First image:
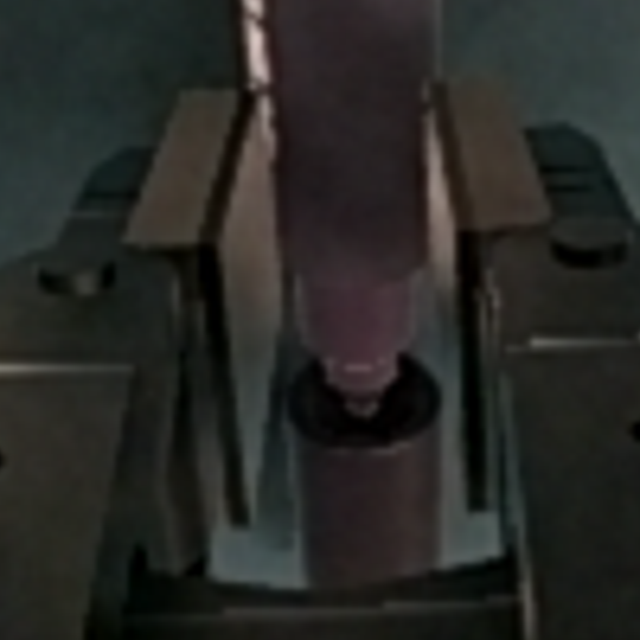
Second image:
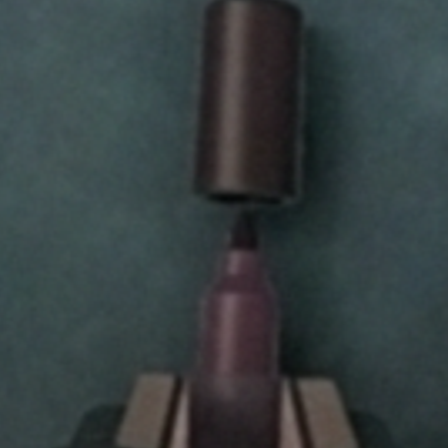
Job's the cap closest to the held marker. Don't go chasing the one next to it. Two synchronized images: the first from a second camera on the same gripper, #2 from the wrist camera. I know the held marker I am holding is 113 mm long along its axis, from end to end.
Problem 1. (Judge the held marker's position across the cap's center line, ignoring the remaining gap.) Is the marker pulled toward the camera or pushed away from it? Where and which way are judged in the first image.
pulled

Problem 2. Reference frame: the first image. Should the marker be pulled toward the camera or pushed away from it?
pushed

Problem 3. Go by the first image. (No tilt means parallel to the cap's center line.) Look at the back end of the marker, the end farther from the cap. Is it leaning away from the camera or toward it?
Toward it
